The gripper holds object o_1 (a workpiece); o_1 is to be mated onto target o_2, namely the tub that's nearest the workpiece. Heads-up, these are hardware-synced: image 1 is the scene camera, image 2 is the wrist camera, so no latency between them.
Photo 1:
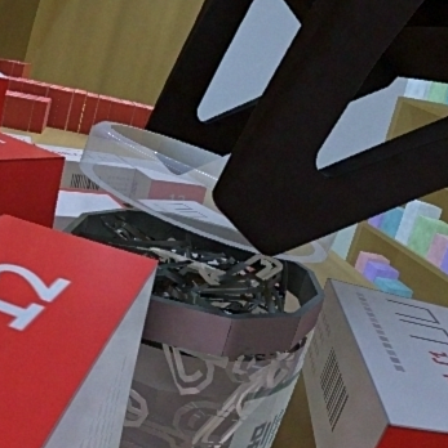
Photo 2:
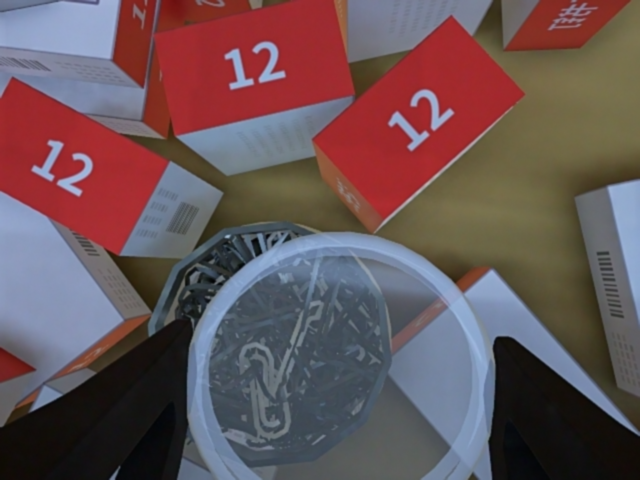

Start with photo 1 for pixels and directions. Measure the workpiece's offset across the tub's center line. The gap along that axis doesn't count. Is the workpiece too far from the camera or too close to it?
Too far from the camera, by 15.3 mm.
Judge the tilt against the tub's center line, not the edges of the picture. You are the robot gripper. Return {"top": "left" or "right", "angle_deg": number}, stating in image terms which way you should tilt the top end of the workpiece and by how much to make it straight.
{"top": "left", "angle_deg": 6}
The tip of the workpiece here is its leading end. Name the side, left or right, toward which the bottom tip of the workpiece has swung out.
left
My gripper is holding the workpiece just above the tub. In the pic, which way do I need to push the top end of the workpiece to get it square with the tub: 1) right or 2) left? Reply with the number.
2
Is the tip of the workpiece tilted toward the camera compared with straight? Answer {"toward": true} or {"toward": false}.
{"toward": true}
